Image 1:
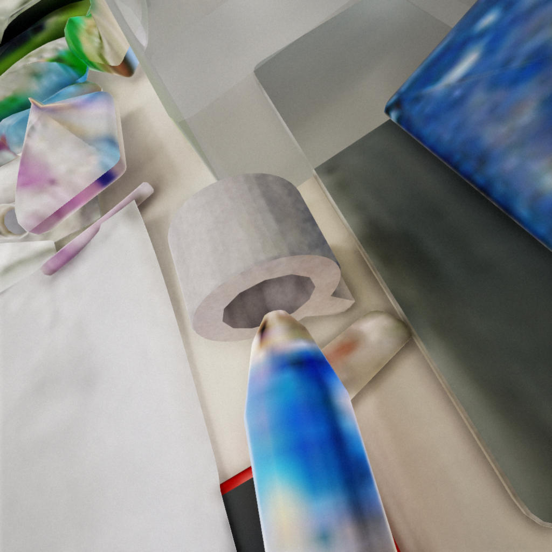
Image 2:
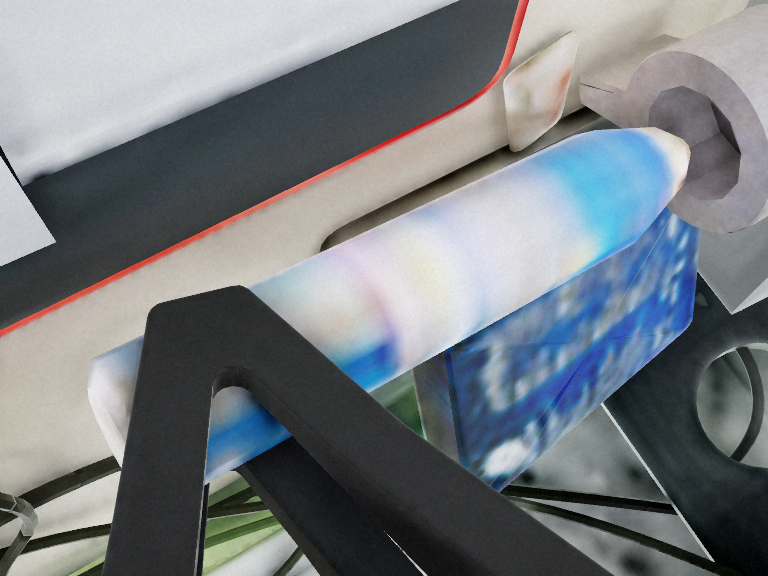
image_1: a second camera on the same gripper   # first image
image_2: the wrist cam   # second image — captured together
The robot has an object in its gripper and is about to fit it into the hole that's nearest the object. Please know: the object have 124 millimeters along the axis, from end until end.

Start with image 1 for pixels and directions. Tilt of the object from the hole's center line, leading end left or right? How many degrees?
8° right
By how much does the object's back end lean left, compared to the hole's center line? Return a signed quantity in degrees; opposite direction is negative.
8
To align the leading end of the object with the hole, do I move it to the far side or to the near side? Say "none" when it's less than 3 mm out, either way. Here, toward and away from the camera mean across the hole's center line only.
none
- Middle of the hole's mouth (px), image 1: (269, 303)
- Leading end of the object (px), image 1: (275, 315)
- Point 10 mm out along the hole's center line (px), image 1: (283, 338)
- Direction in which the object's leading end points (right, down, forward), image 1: [-0.21, -0.85, 0.49]
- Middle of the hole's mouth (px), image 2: (691, 144)
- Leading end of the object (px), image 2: (678, 151)
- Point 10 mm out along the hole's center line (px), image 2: (655, 163)
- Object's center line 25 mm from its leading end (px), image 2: (593, 194)
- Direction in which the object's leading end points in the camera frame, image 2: [0.80, -0.40, 0.44]
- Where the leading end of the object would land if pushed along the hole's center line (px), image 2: (690, 144)
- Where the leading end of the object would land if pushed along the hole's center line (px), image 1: (270, 303)
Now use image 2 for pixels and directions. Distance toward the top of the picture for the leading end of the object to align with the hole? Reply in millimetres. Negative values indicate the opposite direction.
-0.1
